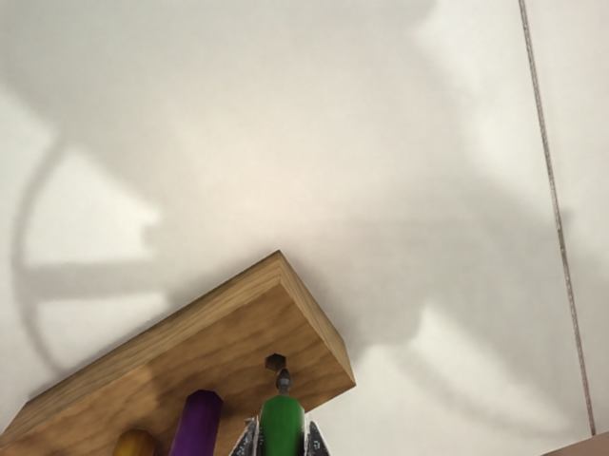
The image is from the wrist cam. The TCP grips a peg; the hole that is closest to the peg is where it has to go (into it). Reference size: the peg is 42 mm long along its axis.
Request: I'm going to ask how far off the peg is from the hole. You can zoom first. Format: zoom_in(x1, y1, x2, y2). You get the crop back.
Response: zoom_in(230, 306, 380, 456)
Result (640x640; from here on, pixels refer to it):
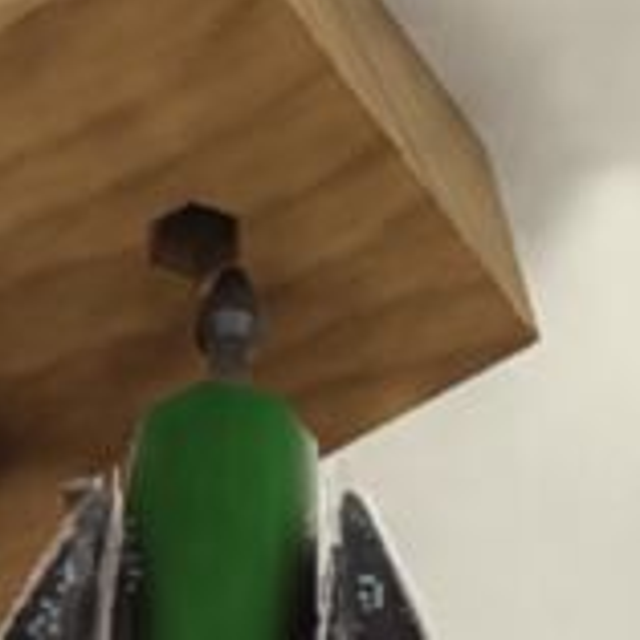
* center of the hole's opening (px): [194, 243]
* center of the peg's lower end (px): [233, 273]
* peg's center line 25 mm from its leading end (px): [213, 576]
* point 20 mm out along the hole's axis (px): [197, 463]
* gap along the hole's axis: 1.2 mm
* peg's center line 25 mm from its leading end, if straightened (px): [247, 569]
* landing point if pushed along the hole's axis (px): [233, 261]

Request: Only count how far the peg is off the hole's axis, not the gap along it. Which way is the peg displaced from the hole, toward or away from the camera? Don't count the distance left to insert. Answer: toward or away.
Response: away

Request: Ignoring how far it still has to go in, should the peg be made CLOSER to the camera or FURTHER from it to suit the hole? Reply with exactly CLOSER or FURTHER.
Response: CLOSER
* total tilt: 5°
